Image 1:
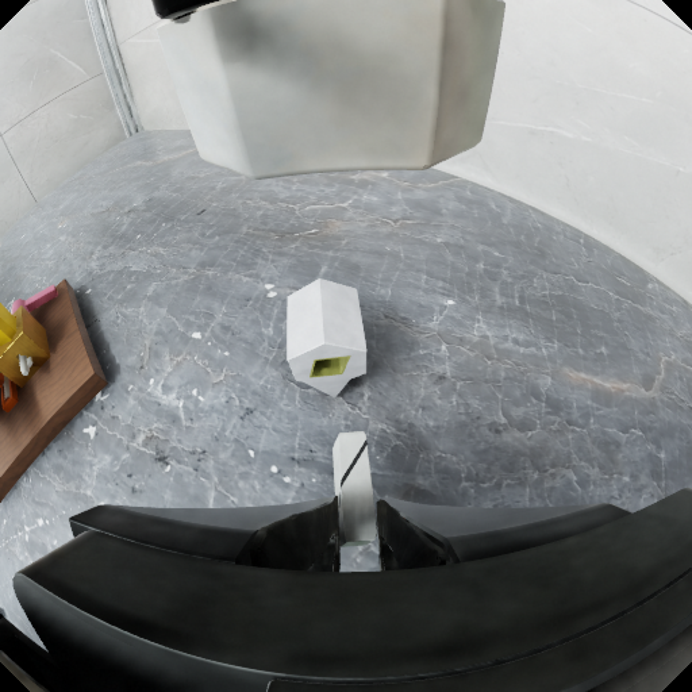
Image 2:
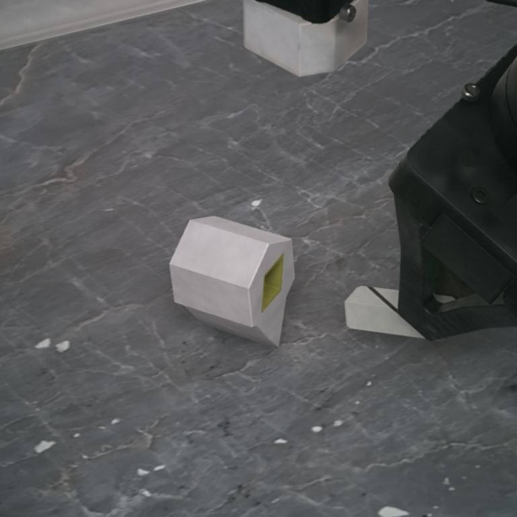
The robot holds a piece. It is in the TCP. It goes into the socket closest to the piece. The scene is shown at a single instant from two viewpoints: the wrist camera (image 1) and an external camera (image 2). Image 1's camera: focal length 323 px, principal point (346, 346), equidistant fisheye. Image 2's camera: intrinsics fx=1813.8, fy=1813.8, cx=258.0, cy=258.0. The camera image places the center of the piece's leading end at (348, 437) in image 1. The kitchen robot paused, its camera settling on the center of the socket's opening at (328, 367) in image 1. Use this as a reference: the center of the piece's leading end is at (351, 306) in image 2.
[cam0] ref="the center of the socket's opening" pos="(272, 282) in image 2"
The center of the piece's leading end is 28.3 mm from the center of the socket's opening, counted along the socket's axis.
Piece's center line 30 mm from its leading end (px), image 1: (355, 515)
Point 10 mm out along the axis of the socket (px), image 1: (330, 390)
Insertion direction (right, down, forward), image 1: [-0.10, -0.83, 0.54]
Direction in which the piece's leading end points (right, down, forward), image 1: [-0.07, -0.69, 0.72]
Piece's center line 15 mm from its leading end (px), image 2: (388, 311)
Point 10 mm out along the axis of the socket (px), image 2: (297, 290)
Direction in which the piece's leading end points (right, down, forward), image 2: [-0.81, -0.09, 0.58]
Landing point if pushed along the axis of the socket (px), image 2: (280, 284)
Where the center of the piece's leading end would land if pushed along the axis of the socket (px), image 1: (341, 371)

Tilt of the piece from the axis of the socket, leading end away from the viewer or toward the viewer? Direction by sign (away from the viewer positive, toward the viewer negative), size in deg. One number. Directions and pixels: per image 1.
13

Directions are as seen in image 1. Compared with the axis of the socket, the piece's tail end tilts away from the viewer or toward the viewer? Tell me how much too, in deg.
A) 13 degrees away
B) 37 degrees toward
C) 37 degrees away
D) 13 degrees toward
D

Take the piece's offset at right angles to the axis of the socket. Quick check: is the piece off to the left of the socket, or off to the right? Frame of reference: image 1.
It's off to the right.

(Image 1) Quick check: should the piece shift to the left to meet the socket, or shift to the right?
It should shift to the left.

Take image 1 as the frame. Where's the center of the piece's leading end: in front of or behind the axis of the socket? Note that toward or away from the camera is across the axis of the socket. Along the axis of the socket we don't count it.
Behind

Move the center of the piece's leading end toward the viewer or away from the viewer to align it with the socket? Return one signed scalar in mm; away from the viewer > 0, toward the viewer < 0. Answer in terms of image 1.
-4.0

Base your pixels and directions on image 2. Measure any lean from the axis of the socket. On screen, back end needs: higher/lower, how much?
Lower, 8°

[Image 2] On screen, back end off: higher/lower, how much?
Higher, 8°
